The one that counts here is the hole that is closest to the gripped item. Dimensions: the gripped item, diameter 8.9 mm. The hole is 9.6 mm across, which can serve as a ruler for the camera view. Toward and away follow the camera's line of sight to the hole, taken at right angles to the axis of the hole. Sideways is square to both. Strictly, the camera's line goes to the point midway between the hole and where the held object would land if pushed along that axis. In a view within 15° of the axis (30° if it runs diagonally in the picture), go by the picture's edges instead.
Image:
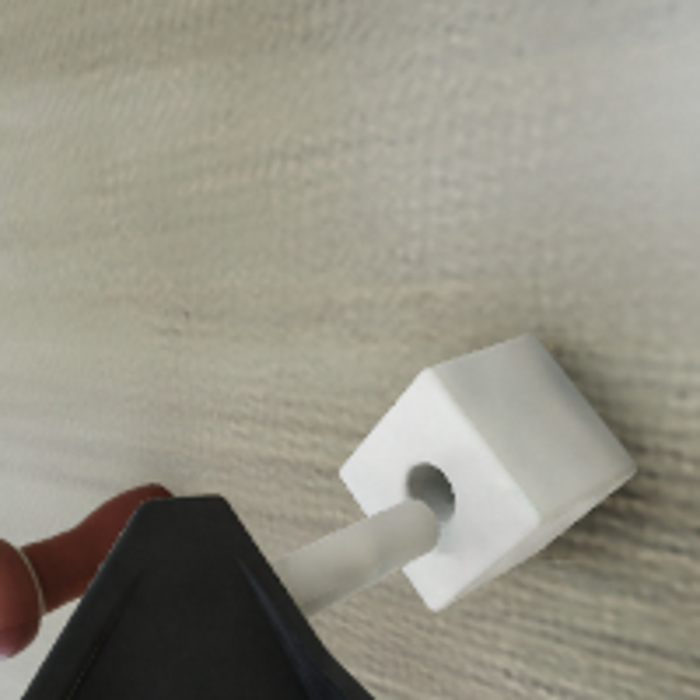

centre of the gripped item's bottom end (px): (417, 525)
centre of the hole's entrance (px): (427, 495)
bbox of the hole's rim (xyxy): [403, 463, 453, 527]
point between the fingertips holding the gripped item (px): (162, 529)
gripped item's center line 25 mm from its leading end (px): (308, 581)
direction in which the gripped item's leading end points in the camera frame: [0.61, -0.18, 0.77]
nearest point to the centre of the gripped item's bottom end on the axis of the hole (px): (416, 500)
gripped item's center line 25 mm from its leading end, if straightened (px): (297, 585)
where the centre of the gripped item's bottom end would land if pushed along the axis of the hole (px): (428, 520)
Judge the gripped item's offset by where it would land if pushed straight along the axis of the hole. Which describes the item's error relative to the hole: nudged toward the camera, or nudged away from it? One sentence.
It's nudged away from the camera.
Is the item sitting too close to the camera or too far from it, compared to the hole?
Too far
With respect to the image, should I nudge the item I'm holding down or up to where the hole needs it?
up
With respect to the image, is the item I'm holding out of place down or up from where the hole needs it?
down
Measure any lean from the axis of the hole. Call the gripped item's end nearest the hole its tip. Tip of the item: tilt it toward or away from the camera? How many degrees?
Toward, 6°
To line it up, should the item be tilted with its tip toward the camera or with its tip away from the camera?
Tilt it 6° with its tip toward the camera.
